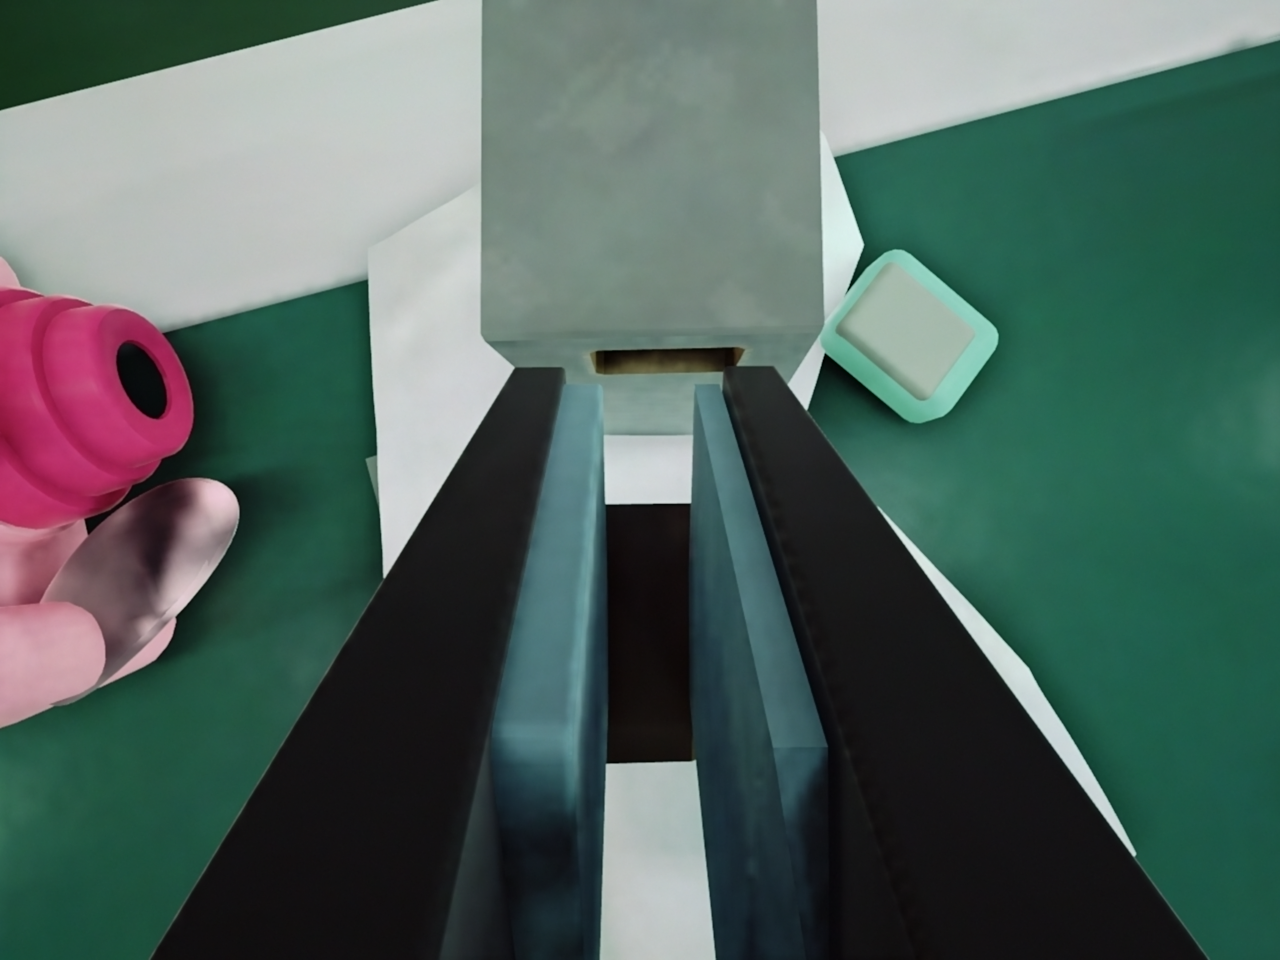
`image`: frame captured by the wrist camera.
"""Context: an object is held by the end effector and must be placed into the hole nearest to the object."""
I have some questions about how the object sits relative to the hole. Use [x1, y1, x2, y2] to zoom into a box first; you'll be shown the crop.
[400, 220, 1080, 900]
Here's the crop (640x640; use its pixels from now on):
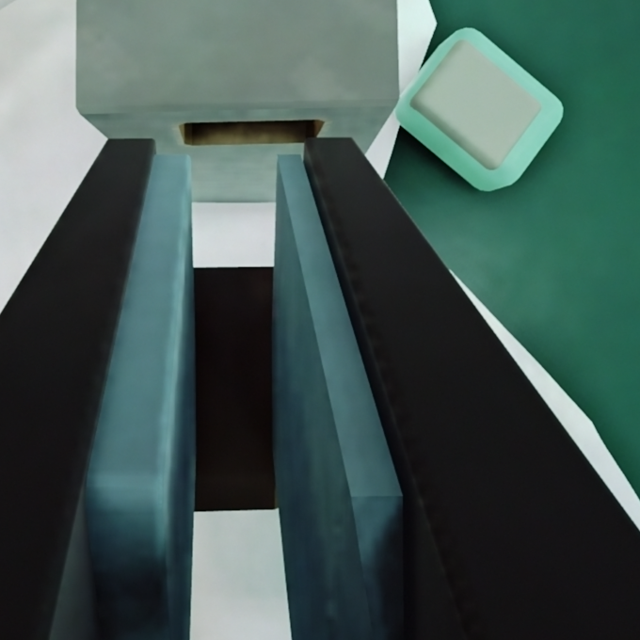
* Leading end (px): (231, 266)
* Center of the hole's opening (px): (250, 133)
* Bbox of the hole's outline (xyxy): [170, 119, 325, 145]
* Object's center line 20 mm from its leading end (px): (233, 472)
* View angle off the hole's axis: 78°
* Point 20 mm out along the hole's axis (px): (252, 334)
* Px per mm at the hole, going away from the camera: 2.1
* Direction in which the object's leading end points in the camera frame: [-0.01, -1.00, 0.04]
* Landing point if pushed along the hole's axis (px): (229, 132)
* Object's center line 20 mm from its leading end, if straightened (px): (232, 473)
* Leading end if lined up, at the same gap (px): (251, 266)
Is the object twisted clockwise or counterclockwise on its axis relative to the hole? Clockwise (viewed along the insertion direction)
Clockwise
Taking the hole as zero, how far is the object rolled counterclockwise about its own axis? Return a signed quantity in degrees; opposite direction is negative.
-7
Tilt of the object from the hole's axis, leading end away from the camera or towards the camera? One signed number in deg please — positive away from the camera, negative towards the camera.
-1
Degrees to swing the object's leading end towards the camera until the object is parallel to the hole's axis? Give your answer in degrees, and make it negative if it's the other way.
-1
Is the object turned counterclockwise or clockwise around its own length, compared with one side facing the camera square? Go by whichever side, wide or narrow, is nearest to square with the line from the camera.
Clockwise
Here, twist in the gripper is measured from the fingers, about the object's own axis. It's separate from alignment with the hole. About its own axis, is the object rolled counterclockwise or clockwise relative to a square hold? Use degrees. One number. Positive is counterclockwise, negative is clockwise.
-2
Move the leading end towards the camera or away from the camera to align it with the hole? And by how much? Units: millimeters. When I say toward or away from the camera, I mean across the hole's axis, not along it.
Away, 0.5 mm
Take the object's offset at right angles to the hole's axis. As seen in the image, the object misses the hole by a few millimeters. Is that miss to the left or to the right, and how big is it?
To the left, 2.0 mm
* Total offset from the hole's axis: 2.1 mm
